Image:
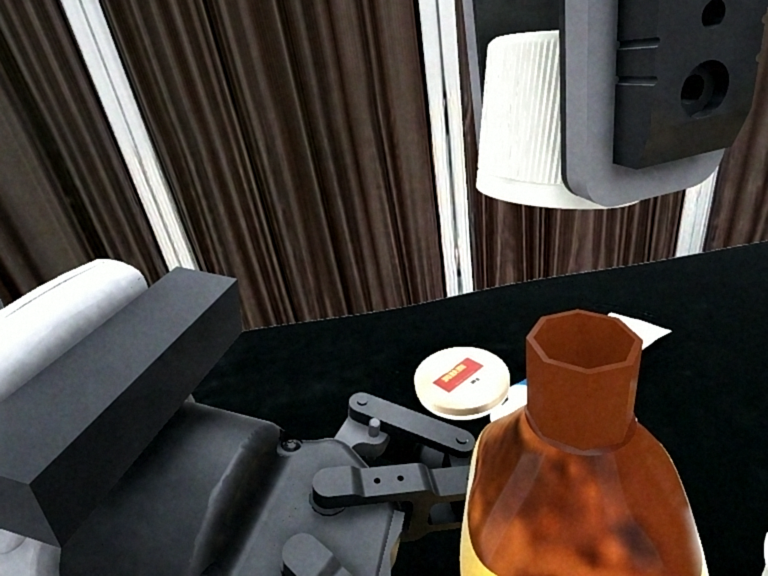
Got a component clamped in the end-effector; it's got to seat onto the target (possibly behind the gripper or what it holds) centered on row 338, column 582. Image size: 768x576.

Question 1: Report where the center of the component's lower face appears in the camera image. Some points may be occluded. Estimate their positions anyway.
(555, 190)
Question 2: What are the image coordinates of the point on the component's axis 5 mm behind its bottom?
(559, 162)
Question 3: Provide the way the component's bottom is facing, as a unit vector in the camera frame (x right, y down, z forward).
[0.00, 0.91, 0.40]
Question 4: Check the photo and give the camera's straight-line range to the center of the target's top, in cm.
11.1 cm
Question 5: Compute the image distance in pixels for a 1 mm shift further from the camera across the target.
2.7
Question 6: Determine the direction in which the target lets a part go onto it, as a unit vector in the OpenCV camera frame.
[0.15, 0.87, 0.48]
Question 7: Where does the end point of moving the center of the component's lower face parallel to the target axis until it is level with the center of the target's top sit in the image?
(551, 336)
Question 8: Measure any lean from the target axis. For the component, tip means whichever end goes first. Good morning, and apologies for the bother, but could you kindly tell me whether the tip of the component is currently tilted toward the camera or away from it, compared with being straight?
Toward
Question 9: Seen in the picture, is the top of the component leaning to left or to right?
right
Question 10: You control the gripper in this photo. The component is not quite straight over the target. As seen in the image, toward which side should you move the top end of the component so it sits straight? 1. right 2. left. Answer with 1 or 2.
2
